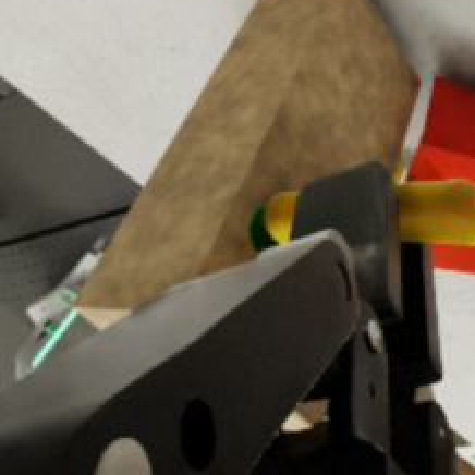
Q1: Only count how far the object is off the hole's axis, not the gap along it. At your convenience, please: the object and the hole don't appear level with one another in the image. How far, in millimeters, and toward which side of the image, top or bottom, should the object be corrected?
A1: Toward the bottom, 3 mm
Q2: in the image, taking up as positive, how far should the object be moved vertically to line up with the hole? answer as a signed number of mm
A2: -3 mm
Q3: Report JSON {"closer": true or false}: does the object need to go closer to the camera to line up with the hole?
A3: {"closer": true}
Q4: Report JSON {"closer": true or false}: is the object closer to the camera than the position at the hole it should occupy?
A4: {"closer": false}
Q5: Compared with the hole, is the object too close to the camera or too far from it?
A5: Too far
